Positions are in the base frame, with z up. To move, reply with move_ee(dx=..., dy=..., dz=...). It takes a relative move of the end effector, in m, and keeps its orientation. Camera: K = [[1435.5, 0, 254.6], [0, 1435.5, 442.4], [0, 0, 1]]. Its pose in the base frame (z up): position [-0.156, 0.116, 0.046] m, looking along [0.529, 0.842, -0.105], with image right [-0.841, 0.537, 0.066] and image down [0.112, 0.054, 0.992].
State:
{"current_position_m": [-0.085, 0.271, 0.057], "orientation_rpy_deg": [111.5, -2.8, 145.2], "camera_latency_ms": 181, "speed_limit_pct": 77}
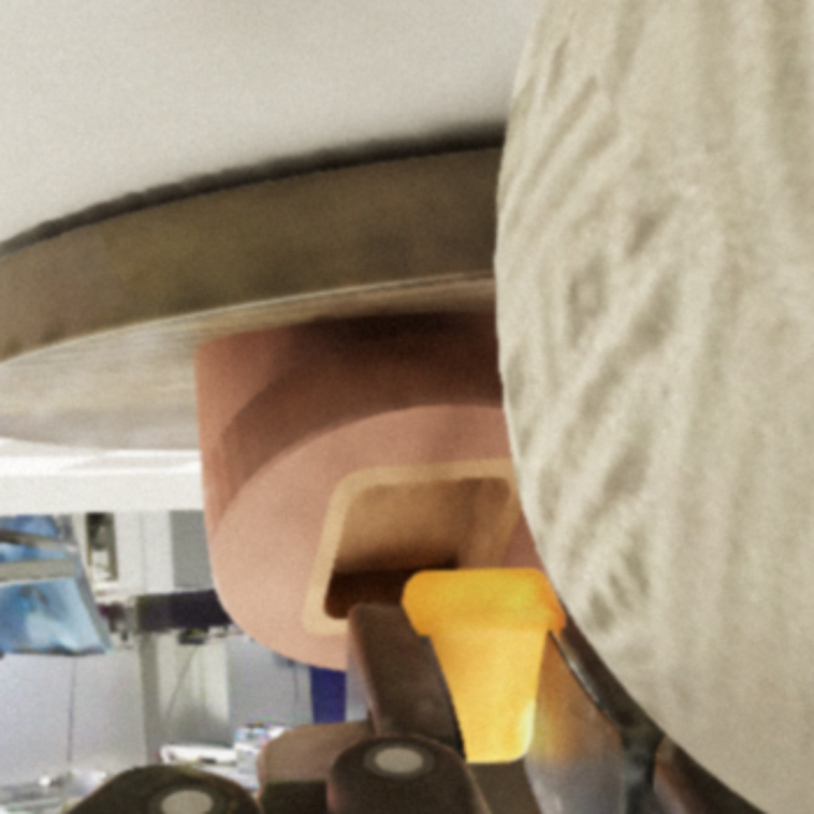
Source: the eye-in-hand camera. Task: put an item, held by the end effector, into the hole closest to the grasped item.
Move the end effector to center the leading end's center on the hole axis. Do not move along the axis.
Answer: move_ee(dx=0.001, dy=-0.007, dz=-0.004)
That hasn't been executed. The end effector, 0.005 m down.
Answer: move_ee(dx=0.000, dy=0.000, dz=-0.005)
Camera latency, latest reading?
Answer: 181 ms
